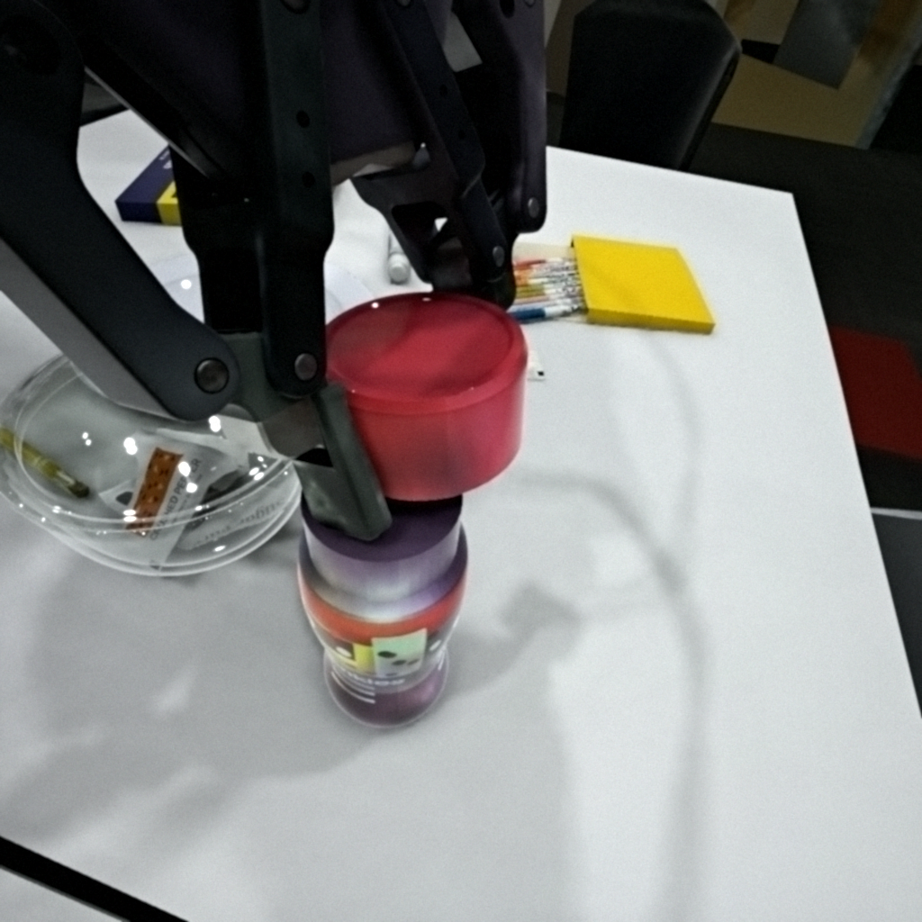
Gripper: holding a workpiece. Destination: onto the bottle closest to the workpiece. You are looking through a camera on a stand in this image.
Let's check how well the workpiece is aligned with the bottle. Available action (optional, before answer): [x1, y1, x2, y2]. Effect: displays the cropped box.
[280, 230, 660, 610]
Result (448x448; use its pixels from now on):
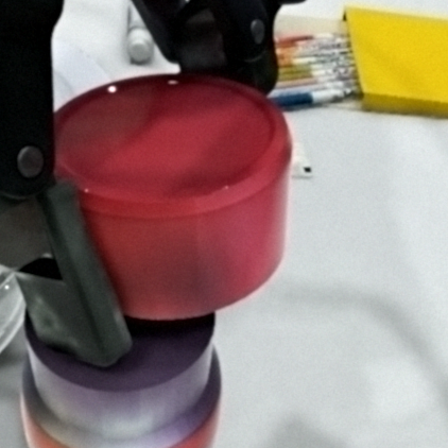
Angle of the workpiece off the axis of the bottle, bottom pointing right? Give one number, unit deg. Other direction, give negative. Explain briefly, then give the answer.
Bottom at (172, 237)
20 mm back along its center line: (165, 158)
If it were straight, that would be at (175, 164)
The difference has a component of 10.3 px left
At about 4.99 px/mm, that's 10.3 / 4.99 = 2.1 mm
Its tail end leans asin(2.1 / 20) = 6° that way, so its bottom points right
Answer: +6
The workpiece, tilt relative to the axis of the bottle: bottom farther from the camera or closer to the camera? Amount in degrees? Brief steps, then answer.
If it were straight, the workpiece would be seen about 47° from end-on
It's seen about 52° from end-on
Its tail end leans 52 - 47 = 5° farther from the camera, so its bottom points closer to the camera
Answer: Closer, 5 degrees
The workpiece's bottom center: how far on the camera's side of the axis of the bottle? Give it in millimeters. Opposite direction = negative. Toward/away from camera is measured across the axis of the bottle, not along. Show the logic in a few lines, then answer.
Bottom at (172, 237), bottle at (120, 311)
Gap along the axis ≈ 11.3 mm
Pushed straight on, it lands at (170, 272)
Its miss has a component of 39.3 px farther from the camera
Scale that way ≈ 3.28 px/mm
Offset = 39.3 / 3.28 = 12.0 mm
Answer: -12.0
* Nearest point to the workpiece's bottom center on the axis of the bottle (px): (119, 275)
